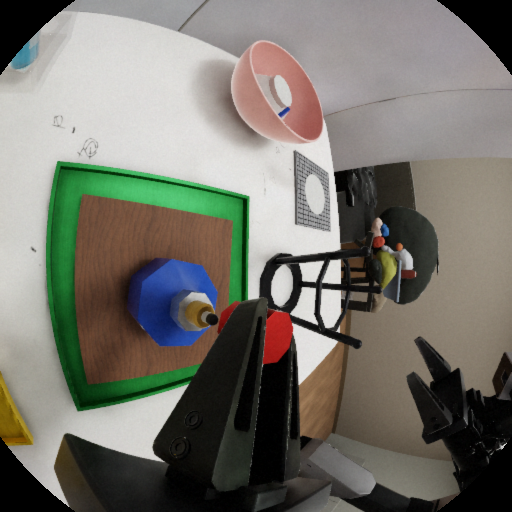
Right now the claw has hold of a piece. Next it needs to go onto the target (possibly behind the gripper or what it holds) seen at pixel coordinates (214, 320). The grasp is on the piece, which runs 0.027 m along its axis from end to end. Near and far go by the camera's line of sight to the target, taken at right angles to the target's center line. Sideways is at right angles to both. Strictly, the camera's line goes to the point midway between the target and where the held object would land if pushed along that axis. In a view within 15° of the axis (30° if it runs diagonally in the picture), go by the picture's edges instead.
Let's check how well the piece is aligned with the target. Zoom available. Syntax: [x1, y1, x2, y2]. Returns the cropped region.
[190, 270, 300, 380]
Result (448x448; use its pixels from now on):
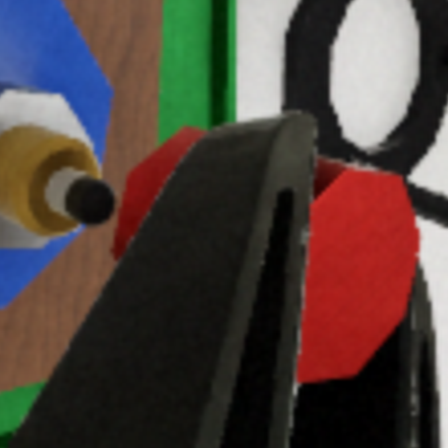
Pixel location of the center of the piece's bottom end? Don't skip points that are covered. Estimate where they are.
(191, 220)
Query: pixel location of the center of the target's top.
(100, 205)
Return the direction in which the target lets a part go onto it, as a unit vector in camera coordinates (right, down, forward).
[-0.72, -0.02, 0.69]
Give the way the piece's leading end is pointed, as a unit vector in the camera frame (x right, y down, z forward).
[-0.70, -0.02, 0.72]
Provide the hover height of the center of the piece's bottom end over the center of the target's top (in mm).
16.3 mm
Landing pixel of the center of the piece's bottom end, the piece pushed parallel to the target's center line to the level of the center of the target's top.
(116, 191)
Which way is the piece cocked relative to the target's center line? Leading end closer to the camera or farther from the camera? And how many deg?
farther, 2 degrees
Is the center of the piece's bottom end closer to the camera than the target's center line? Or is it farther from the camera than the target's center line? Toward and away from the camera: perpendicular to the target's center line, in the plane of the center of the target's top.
farther
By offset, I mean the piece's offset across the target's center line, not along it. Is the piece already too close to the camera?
No
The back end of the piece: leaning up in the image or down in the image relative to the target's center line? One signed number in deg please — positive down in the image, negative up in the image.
1
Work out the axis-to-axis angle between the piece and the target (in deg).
2 degrees
